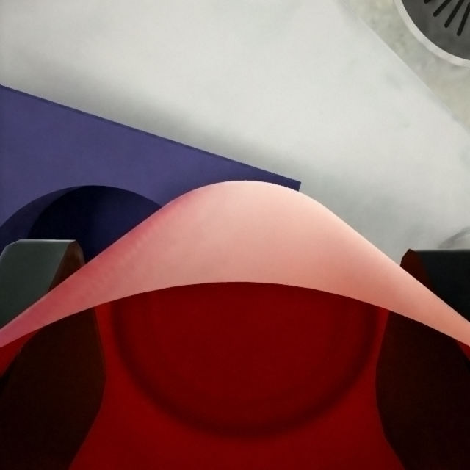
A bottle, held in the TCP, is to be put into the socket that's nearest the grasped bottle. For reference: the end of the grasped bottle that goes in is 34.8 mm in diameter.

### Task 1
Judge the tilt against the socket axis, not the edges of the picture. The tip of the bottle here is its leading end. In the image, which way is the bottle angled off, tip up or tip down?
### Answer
Tip up

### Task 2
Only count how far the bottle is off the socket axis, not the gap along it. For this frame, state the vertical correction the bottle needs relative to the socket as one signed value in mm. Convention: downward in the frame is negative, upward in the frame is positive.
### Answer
-2 mm

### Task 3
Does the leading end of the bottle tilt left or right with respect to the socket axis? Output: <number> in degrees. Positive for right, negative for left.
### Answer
12

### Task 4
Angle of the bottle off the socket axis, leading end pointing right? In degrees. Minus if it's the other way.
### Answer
12

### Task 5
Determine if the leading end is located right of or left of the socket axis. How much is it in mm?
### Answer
20 mm right
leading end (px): (243,311)
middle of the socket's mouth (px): (95,301)
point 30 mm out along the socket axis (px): (77,362)

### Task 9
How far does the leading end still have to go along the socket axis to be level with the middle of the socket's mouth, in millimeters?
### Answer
Hard to tell from nearly end-on: roughly 16 to 27 mm. A side view would settle it.
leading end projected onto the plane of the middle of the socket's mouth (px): (219,283)
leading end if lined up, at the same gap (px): (84,337)
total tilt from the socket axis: 12°
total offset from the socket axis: 21 mm
